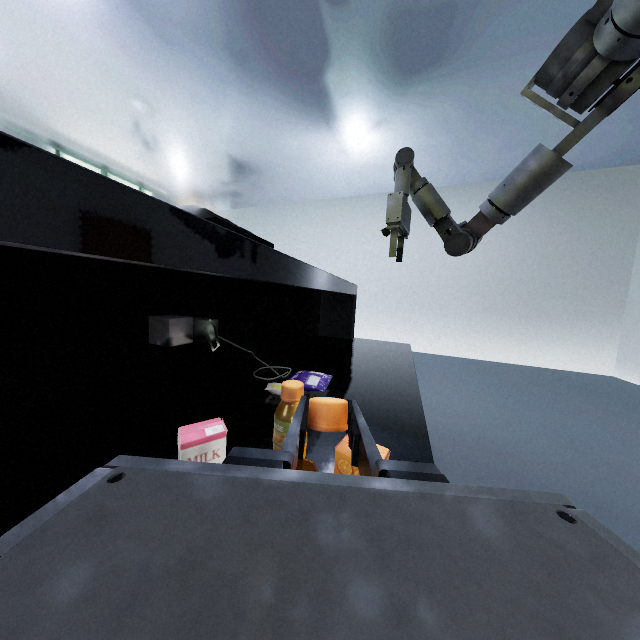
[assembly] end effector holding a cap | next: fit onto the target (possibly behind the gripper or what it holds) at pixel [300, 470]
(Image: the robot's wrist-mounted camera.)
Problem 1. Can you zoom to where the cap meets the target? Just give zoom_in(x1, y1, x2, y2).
zoom_in(240, 370, 380, 510)
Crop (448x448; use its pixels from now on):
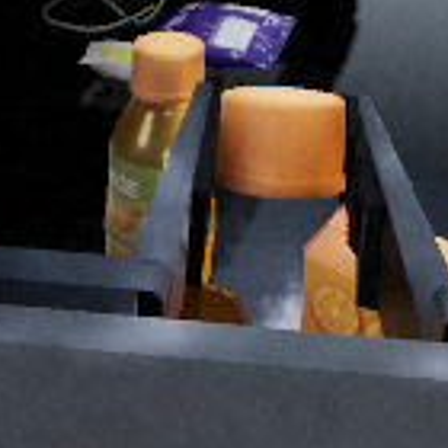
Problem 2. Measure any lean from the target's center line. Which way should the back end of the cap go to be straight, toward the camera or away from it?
Toward the camera, by 17.7°.
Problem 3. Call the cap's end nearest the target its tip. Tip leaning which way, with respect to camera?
Toward the camera.
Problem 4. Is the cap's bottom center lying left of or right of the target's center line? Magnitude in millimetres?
right, 17.5 mm
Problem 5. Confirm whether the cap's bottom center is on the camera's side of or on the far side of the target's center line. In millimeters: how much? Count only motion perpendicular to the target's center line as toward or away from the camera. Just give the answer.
far side, 16.7 mm
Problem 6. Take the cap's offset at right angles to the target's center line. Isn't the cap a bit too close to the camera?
No
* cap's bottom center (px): [279, 180]
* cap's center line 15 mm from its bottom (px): [282, 112]
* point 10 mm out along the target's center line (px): [195, 278]
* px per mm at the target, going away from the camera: 3.7
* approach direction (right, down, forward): [-0.06, 0.99, 0.09]
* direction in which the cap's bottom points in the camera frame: [-0.05, 0.98, -0.21]
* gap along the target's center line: 23.0 mm
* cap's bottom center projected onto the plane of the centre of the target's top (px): [273, 272]
